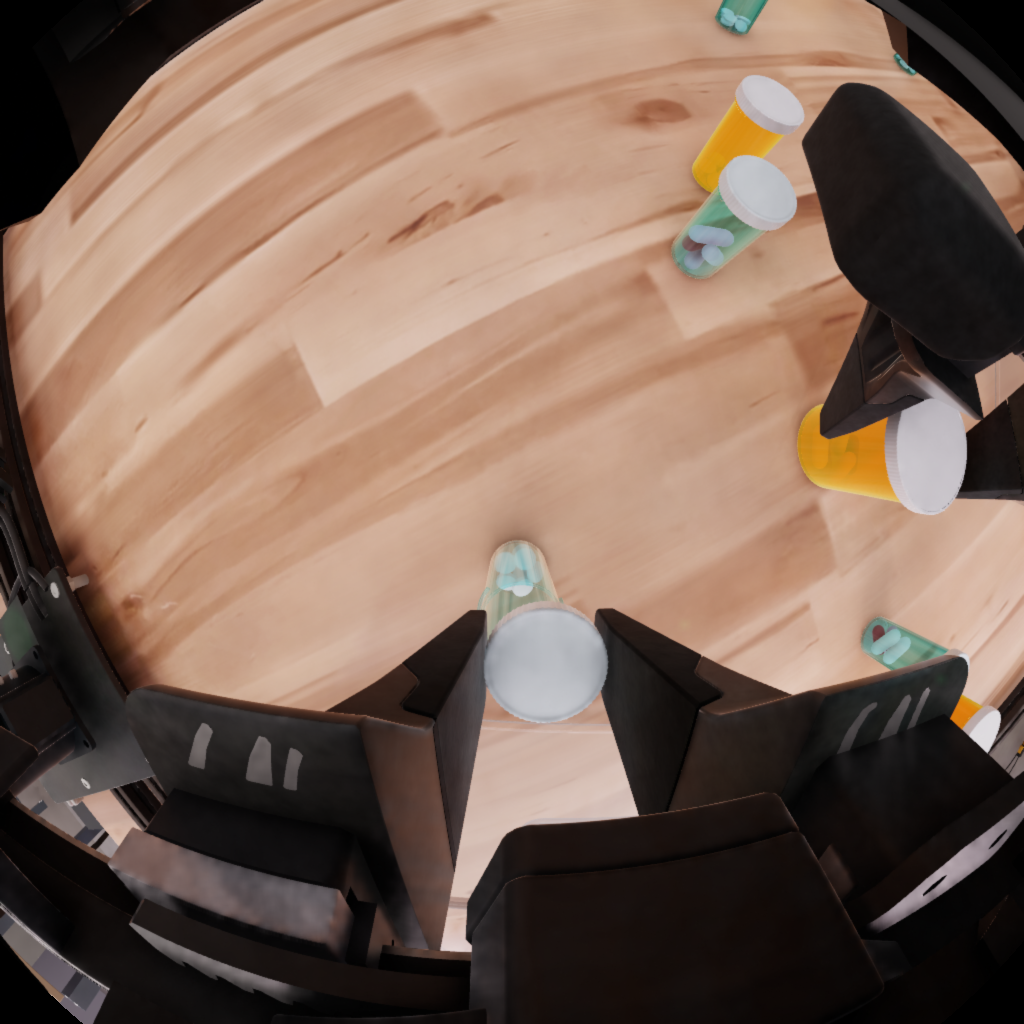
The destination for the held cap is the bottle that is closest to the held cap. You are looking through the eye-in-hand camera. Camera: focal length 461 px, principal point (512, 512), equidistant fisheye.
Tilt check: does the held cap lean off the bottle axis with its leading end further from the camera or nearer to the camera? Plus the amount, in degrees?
further, 6.4°
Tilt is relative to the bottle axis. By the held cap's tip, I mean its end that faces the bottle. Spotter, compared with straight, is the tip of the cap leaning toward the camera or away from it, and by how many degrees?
Away from the camera, 6.4°
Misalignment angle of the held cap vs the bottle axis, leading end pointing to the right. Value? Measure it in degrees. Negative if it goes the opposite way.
0.2
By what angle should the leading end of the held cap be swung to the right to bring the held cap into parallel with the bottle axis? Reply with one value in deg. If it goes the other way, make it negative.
-0.2
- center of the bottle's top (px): (521, 622)
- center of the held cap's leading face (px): (544, 658)
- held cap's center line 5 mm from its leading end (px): (545, 665)
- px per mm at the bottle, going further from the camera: 3.4
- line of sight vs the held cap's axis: 19.6°
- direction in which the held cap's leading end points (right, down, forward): [0.01, -0.02, 1.00]
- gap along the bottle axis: 2.4 cm
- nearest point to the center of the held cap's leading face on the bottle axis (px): (524, 661)
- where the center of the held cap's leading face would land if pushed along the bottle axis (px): (538, 619)
